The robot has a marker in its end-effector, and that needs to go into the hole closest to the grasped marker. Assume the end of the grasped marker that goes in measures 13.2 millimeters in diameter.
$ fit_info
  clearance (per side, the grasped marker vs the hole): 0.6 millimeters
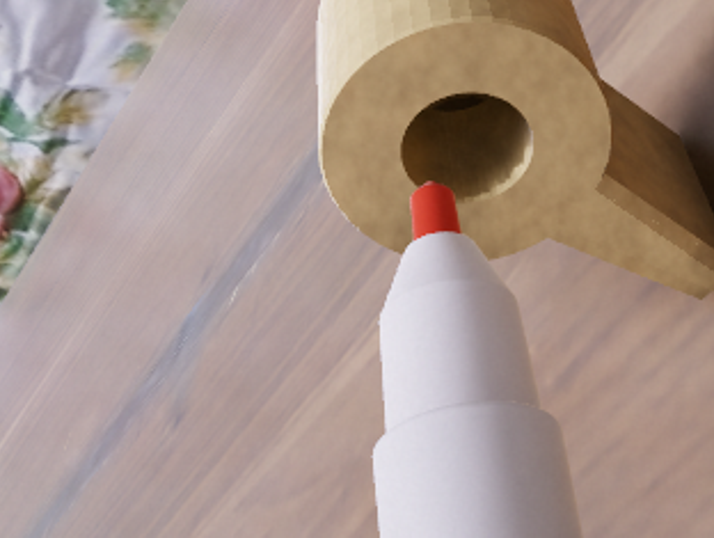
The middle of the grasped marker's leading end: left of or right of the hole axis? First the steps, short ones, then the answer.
Leading end at [429, 180], hole at [467, 148]
Gap along the axis ≈ 9.6 mm
Pushed straight in, it lands at [422, 126]
Its miss has a component of 40.8 px left
Scale that way ≈ 9.32 px/mm
Offset = 40.8 / 9.32 = 4.4 mm
Final answer: left
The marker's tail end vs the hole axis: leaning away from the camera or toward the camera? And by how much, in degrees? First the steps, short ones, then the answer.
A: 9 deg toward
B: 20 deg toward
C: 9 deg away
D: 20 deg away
If it were straight, the marker would be seen about 36° from end-on
It's seen about 56° from end-on
Its tail end leans 56 - 36 = 20° away from the camera, so its leading end points toward the camera
Final answer: D
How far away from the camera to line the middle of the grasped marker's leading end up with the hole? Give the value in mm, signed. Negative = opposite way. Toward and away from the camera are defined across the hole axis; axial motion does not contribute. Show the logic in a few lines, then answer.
Leading end at [429, 180], hole at [467, 148]
Gap along the axis ≈ 9.6 mm
Pushed straight in, it lands at [422, 126]
Its miss has a component of 29.0 px toward the camera
Scale that way ≈ 7.71 px/mm
Offset = 29.0 / 7.71 = 3.8 mm
Final answer: 3.8
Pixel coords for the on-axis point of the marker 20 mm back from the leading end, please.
[456, 366]
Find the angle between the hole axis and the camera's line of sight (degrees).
35
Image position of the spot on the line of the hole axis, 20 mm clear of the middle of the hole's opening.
[489, 270]
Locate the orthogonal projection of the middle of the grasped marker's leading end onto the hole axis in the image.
[477, 203]
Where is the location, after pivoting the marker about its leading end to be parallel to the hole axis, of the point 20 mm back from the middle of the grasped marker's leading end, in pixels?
[447, 318]
